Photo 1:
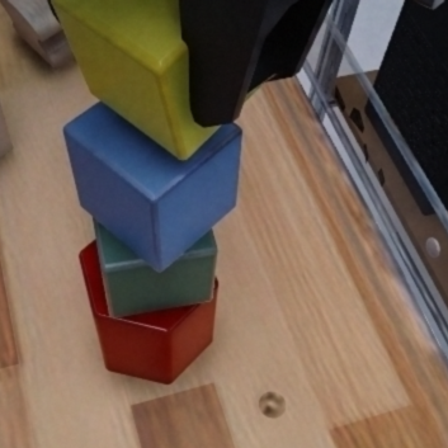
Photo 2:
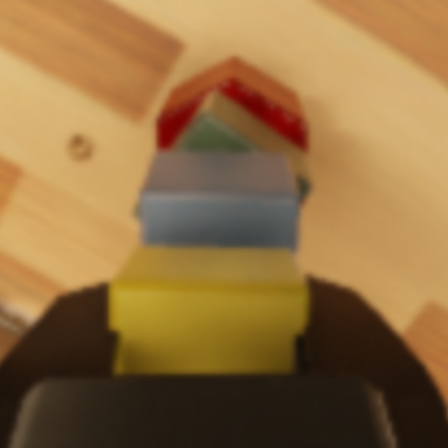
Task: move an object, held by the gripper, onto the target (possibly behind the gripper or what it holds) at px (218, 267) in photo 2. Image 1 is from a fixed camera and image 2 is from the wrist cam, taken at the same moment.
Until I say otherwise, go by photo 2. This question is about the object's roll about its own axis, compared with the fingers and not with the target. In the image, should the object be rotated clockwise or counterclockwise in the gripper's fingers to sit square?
counterclockwise

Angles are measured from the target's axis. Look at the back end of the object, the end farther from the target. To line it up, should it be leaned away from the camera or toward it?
Away

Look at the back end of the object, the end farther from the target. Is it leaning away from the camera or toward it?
Toward it

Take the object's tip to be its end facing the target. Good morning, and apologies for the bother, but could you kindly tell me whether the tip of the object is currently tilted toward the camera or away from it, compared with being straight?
Away

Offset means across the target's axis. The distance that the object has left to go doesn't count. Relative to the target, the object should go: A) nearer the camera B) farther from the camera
A
